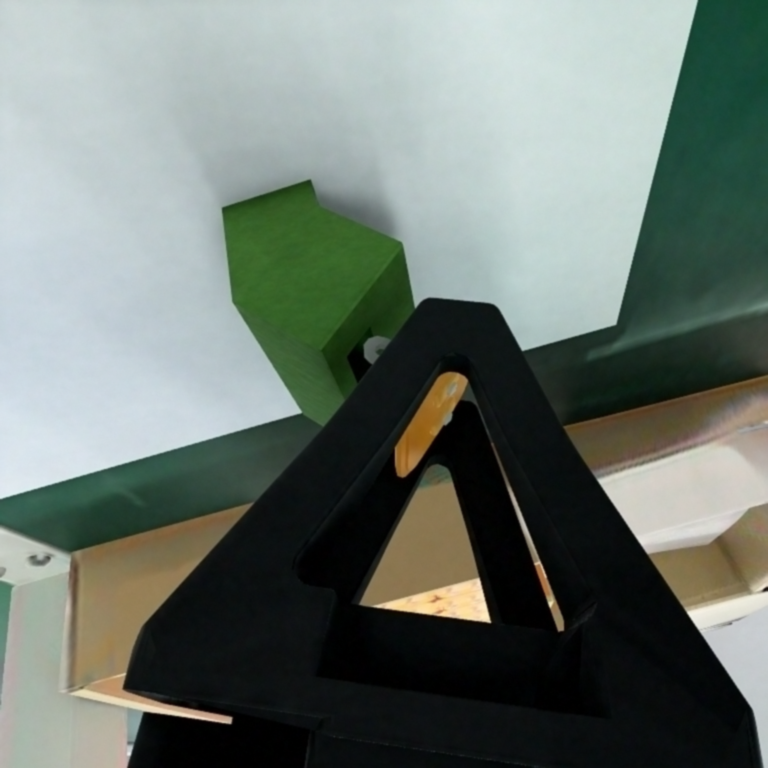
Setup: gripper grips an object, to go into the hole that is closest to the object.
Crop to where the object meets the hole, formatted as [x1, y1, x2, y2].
[250, 220, 510, 480]
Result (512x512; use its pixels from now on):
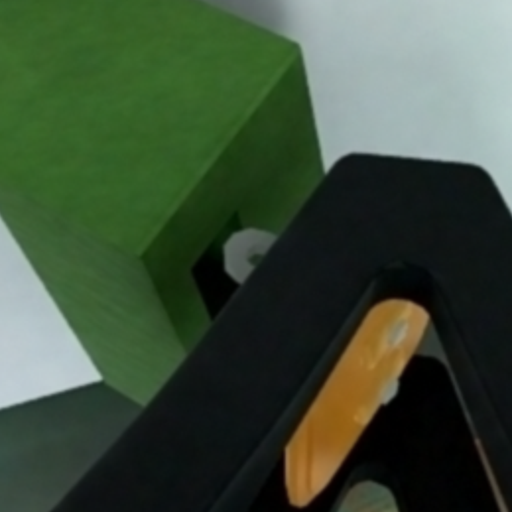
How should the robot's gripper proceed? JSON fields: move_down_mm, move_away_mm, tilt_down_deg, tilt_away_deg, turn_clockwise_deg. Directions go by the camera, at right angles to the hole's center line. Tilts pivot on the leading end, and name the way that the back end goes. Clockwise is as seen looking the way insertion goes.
{"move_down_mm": 0.2, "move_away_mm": 9.7, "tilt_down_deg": 0, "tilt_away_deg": -4, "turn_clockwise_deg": -8}
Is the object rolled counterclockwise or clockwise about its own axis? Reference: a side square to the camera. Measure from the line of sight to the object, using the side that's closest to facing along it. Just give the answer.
clockwise
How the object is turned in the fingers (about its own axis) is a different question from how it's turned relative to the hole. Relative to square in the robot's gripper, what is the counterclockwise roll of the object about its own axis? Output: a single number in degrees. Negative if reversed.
+1
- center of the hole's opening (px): [227, 276]
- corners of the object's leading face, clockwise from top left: [241, 222], [245, 295], [221, 327], [214, 256]
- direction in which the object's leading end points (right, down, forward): [-0.84, -0.45, 0.30]
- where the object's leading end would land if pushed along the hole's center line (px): [195, 258]
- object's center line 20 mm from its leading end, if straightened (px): [386, 360]
